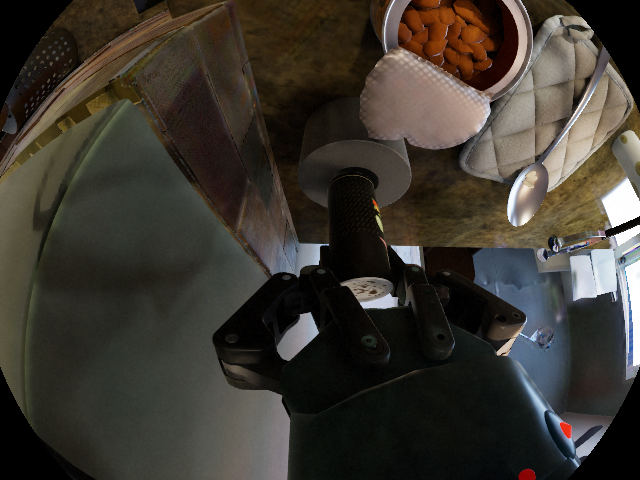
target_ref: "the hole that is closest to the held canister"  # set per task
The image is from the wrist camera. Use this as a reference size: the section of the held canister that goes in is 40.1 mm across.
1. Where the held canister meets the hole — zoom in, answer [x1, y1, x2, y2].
[260, 110, 450, 300]
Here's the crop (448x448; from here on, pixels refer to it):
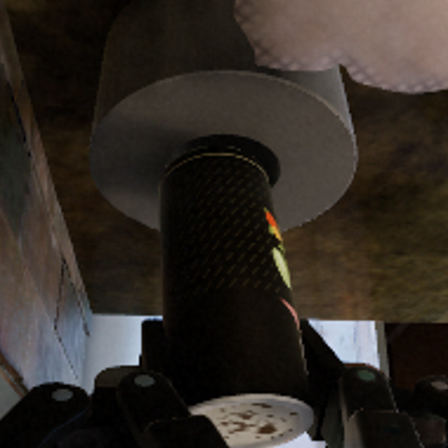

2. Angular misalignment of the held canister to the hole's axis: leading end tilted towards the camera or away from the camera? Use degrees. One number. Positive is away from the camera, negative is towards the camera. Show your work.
If it were straight, the held canister would be seen about 54° from end-on
It's seen about 44° from end-on
Its back end leans 54 - 44 = 10° towards the camera, so its leading end points away from the camera
Final answer: 10

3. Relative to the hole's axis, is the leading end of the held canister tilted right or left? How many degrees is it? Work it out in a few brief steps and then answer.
Leading end at (213, 186)
50 mm back along its center line: (229, 301)
If it were straight, that would be at (213, 315)
The difference has a component of 15.5 px right
At about 3.24 px/mm, that's 15.5 / 3.24 = 4.8 mm
Its back end leans asin(4.8 / 50) = 6° that way, so its leading end points left
Final answer: left, 6 degrees
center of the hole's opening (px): (223, 171)
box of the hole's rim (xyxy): [165, 134, 280, 203]
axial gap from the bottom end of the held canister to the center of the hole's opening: 6.6 mm
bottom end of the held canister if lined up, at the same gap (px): (223, 186)
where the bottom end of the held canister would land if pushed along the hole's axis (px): (213, 172)
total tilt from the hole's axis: 11 degrees
